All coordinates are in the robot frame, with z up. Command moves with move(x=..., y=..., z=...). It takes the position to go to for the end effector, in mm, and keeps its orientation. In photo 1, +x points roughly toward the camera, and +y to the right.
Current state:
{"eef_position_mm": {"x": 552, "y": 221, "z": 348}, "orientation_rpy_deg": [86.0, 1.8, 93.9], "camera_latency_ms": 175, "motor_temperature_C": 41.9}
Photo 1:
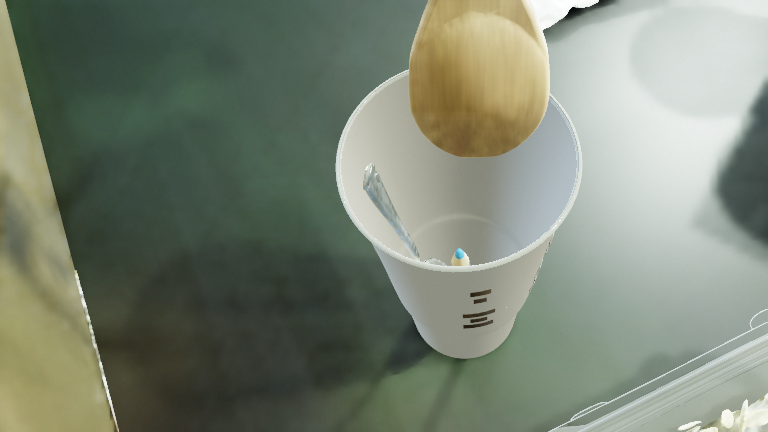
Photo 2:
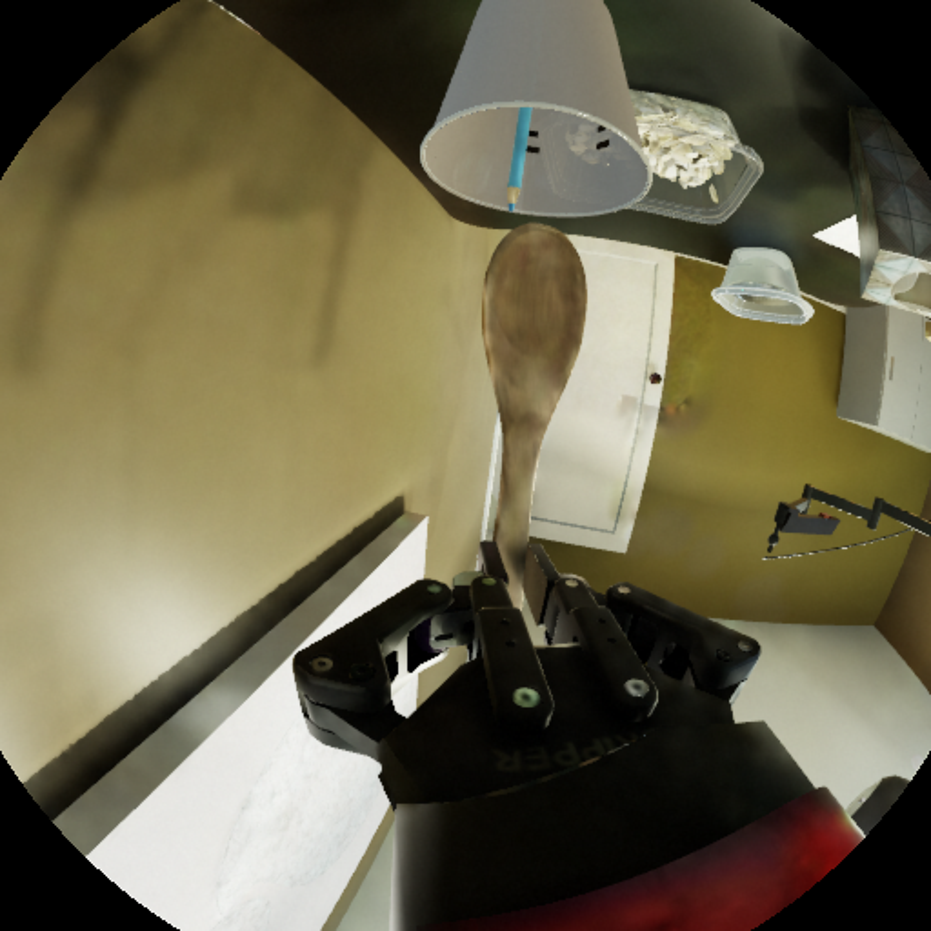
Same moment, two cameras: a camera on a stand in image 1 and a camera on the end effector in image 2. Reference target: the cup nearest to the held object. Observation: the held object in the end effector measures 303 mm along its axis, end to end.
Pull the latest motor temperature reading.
41.9 C

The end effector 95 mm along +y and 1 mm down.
move(x=552, y=316, z=347)

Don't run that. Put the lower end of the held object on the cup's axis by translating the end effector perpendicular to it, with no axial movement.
move(x=541, y=213, z=348)
